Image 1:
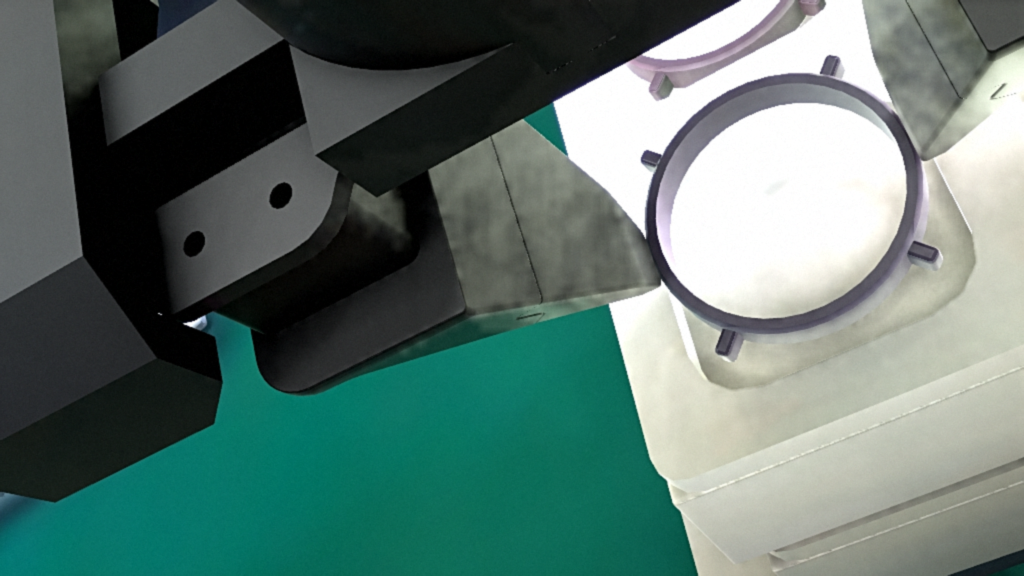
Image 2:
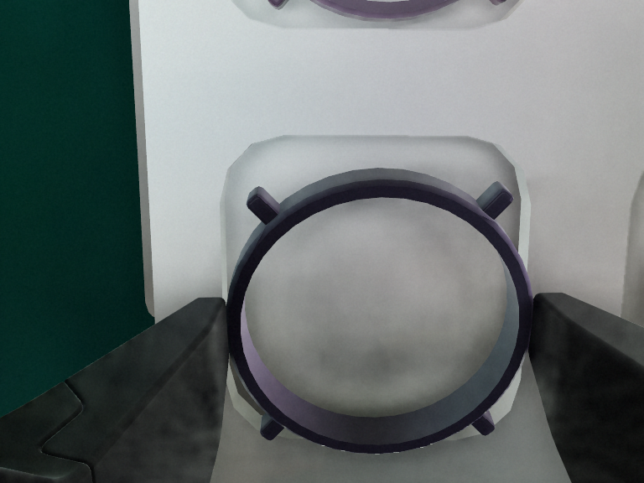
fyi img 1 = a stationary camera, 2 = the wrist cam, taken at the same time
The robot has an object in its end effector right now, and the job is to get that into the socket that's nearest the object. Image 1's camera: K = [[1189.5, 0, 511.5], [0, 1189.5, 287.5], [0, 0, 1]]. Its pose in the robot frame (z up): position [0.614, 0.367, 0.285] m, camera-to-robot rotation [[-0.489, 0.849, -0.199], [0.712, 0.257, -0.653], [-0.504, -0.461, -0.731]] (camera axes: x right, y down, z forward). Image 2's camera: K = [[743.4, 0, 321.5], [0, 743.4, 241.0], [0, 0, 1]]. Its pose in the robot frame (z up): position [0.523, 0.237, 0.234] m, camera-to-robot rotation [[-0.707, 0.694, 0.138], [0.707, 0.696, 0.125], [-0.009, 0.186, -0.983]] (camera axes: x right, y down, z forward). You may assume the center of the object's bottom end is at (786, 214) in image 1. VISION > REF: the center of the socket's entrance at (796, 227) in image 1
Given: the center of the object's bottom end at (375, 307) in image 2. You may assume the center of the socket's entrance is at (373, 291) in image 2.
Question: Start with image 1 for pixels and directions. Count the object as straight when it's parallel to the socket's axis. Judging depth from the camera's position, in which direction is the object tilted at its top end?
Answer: Toward the camera's position

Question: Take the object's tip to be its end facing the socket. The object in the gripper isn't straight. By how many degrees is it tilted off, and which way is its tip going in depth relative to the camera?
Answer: 11°, tip away from the camera

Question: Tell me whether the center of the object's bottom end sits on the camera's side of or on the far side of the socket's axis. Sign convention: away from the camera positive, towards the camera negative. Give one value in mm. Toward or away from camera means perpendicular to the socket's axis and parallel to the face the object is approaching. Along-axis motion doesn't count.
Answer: -1

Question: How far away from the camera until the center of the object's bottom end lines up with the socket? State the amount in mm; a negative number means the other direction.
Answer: 1
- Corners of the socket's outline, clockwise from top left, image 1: (634, 182), (884, 57), (1001, 286), (702, 412)
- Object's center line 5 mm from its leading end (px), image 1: (779, 203)
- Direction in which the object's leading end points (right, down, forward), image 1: [0.45, 0.31, 0.84]
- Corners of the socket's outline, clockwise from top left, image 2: (217, 132), (536, 134), (517, 442), (223, 439)
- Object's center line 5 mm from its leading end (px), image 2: (378, 321)
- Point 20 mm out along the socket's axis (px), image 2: (382, 327)
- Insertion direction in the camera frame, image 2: [0.01, -0.19, 0.98]
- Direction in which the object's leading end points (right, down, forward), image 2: [-0.01, -0.37, 0.93]
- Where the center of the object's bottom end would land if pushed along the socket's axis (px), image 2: (373, 297)
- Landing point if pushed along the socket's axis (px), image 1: (798, 231)
